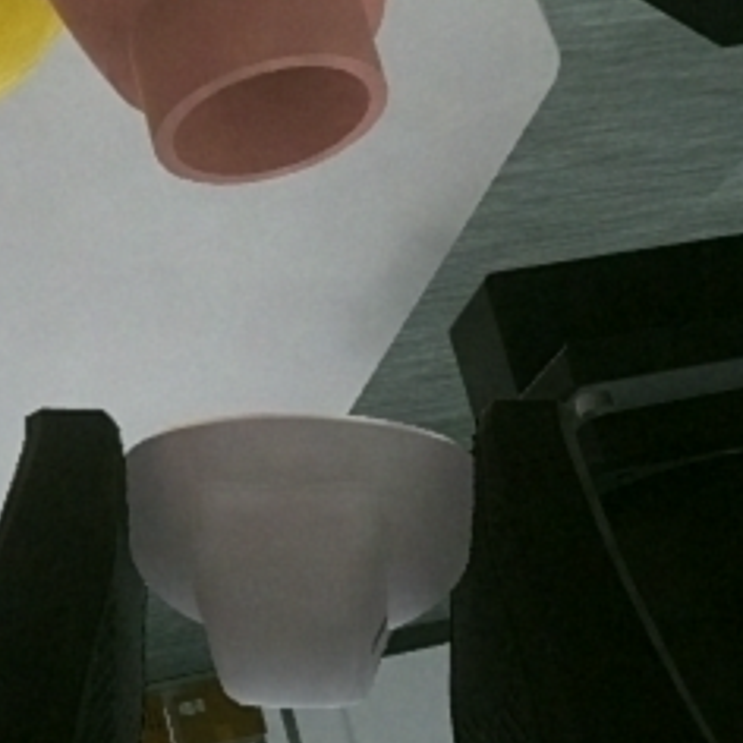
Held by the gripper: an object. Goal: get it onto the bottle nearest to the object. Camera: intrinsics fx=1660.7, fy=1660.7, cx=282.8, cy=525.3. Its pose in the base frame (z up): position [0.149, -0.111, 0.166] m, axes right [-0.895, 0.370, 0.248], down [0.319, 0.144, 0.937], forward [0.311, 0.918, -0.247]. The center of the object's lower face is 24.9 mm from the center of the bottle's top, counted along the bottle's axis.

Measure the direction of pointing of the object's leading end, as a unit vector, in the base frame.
[-0.26, 0.07, -0.96]
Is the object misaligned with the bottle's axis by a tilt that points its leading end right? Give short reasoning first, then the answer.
Leading end at (301, 460)
10 mm back along its center line: (298, 584)
If it were straight, that would be at (333, 579)
The difference has a component of 35.2 px left
At about 12.82 px/mm, that's 35.2 / 12.82 = 2.7 mm
Its back end leans asin(2.7 / 10) = 16° that way, so its leading end points right
Final answer: Yes
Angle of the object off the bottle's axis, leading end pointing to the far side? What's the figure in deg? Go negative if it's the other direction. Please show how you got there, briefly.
If it were straight, the object would be seen about 74° from end-on
It's seen about 75° from end-on
Its back end leans 75 - 74 = 1° to the far side, so its leading end points to the near side
Final answer: -1
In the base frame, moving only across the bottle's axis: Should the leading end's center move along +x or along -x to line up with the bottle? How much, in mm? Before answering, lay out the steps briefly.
Move right ≈ 4.8 mm, along [-0.96, 0.28, 0.00]
Move to the far side ≈ -7.8 mm, along [0.28, 0.96, 0.00]
x: 4.8 × -0.96 + -7.8 × 0.28 = -6.8 mm
Final answer: 6.8 mm -x
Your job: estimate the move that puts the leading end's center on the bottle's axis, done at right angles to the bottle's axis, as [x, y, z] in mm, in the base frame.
[-6.8, -6.1, 0.0]
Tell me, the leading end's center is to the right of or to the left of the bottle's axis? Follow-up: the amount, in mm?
4.8 mm left
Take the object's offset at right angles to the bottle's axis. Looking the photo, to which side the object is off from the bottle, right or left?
Left
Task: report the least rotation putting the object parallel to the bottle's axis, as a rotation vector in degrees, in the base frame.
[-4, -15, 0]
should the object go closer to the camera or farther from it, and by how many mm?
closer to the camera, 7.8 mm
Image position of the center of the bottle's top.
(272, 123)
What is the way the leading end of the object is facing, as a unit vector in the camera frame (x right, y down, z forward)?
[0.03, -0.97, 0.22]
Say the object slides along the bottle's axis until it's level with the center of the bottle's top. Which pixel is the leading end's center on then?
(226, 183)
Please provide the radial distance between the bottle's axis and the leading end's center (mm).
9.2
